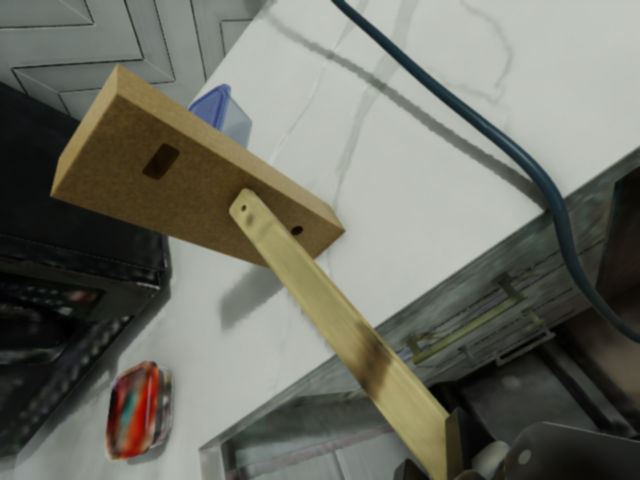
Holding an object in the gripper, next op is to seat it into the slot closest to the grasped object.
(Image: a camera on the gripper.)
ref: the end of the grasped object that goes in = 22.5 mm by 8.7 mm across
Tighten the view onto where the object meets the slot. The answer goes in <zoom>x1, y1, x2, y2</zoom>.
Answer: <zoom>170, 140, 330, 300</zoom>
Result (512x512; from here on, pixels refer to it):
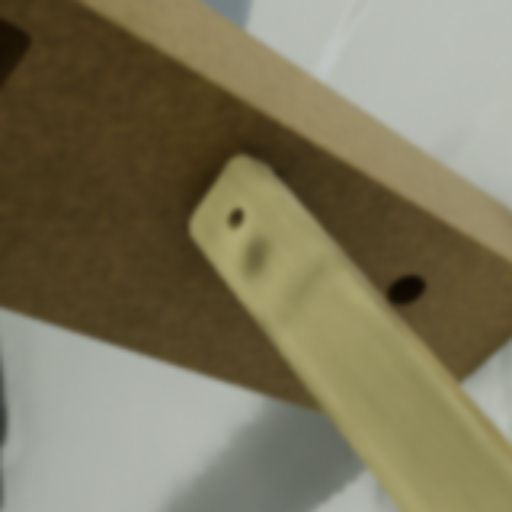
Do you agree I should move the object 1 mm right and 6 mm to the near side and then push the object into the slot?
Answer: No. That move goes the wrong way. Tilt the object's back end 12.4° left and 2.8° to the far side, pivoting on its leading end. Move the object 1 mm right and 6 mm to the far side. Then guide it straight in.
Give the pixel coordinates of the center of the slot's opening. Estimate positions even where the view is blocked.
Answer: (232, 202)
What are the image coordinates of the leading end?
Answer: (223, 192)
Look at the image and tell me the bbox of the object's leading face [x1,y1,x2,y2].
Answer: [189, 153, 255, 228]
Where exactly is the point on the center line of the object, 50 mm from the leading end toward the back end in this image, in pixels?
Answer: (329, 321)
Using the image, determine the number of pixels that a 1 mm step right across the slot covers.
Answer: 4.4
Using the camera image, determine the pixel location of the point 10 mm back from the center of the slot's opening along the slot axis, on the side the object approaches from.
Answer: (242, 230)
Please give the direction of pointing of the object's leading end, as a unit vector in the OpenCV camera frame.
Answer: [-0.57, -0.58, 0.59]
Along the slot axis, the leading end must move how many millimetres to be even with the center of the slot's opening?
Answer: 3 mm
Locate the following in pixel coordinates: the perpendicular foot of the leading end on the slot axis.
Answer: (234, 209)
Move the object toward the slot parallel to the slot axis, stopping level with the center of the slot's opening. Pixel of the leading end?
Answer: (220, 185)
